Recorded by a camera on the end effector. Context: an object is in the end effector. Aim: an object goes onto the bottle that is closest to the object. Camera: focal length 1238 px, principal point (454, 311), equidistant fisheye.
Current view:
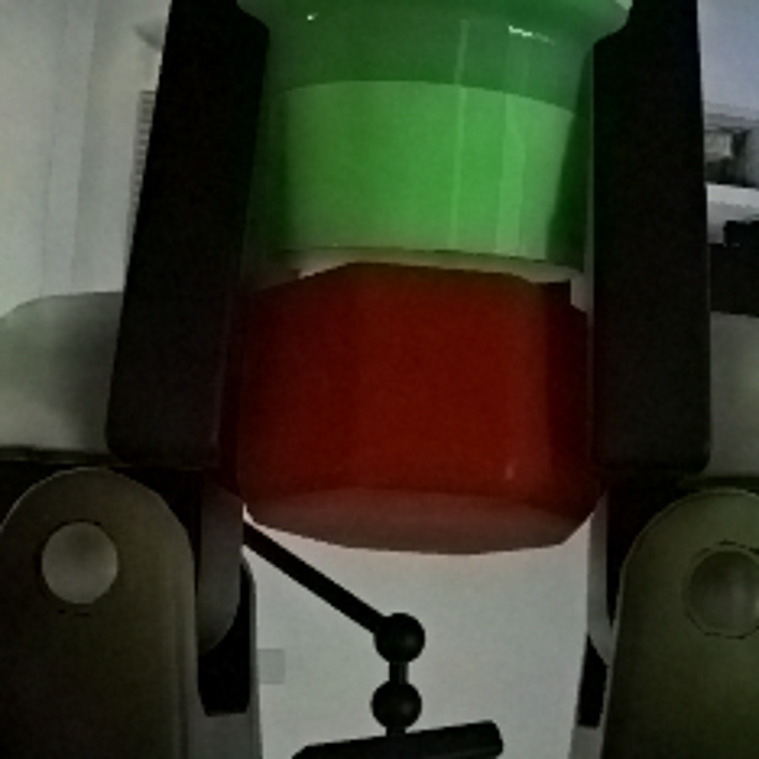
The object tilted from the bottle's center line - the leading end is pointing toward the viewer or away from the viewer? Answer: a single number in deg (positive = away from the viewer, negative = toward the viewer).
18
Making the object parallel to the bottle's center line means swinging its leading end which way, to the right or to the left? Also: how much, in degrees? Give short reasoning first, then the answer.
Leading end at (423, 331)
10 mm back along its center line: (415, 474)
If it were straight, that would be at (415, 478)
The difference has a component of 0.4 px to the left
At about 14.95 px/mm, that's 0.4 / 14.95 = 0.0 mm
Its rear end leans asin(0.0 / 10) = 0° that way
So: 0 degrees
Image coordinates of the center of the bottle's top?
(424, 268)
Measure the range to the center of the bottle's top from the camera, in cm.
8.5 cm
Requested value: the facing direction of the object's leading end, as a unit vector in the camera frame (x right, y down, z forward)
[0.04, -0.93, 0.37]
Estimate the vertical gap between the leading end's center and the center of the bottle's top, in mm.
4.3
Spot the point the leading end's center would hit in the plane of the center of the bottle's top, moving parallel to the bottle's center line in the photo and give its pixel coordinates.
(426, 269)
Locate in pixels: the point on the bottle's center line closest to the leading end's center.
(420, 331)
